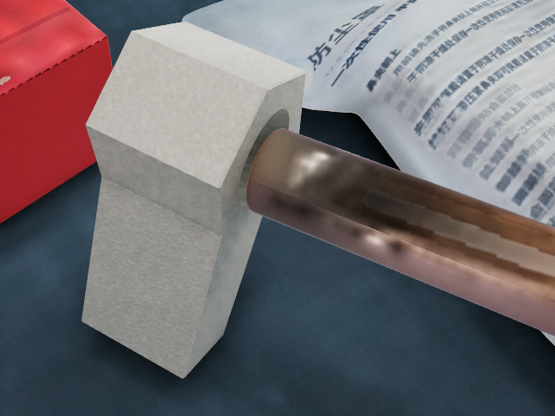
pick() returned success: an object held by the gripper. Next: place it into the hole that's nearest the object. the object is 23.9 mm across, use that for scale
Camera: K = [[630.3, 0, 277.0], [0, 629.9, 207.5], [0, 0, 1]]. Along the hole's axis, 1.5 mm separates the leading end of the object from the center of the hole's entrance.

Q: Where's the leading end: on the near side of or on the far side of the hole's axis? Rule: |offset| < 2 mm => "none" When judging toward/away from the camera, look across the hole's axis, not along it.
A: none
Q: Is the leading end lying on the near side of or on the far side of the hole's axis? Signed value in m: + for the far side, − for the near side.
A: -0.0010
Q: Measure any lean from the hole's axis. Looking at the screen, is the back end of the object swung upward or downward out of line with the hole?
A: upward
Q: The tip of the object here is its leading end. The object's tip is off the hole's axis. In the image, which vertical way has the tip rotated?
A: Down
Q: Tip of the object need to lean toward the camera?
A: Yes
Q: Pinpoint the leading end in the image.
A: [264, 168]
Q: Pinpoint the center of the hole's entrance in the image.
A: [264, 157]
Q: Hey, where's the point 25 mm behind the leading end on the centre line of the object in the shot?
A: [349, 201]
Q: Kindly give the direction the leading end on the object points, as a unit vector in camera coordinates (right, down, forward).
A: [-0.89, -0.36, 0.28]
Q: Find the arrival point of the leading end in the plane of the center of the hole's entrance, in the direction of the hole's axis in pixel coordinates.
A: [259, 166]
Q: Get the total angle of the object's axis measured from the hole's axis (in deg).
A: 4.1
